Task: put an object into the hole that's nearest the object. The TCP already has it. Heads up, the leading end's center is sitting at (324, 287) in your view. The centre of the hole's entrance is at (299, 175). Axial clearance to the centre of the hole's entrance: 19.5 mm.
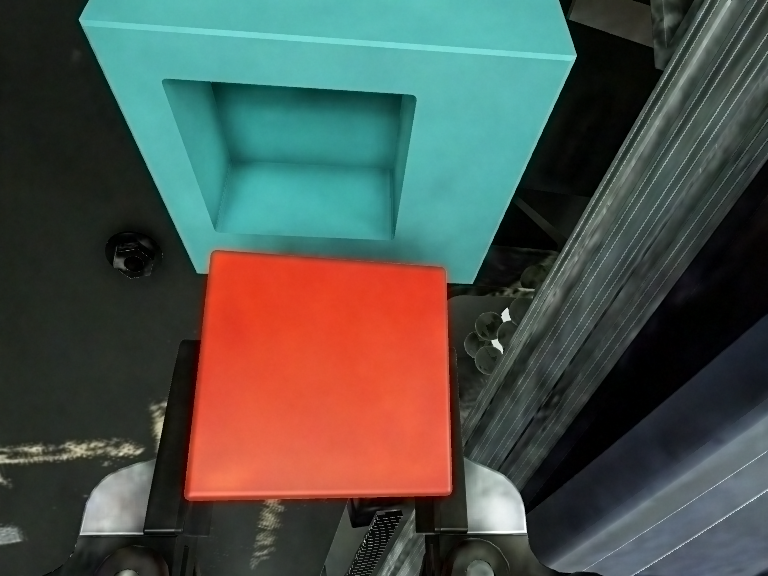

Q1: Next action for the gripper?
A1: Swing the object's rear end 15° toward the camera, pivoting on its leading end. Roll it 7° counterclockwise, as seen from its rear end. Shift the object 8.0 mm left and 16.8 mm toward the camera. Then push it straight in.
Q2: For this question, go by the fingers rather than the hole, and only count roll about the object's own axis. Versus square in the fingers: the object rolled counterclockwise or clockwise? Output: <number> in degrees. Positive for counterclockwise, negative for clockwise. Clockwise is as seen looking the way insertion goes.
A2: -6
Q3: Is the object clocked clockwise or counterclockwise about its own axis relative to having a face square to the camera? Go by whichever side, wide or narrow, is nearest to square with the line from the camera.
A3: Clockwise
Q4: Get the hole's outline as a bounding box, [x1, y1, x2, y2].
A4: [159, 78, 417, 240]
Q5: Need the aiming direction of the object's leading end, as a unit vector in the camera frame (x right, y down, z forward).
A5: [0.01, -0.96, 0.27]
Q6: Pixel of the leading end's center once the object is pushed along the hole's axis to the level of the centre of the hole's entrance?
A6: (328, 223)
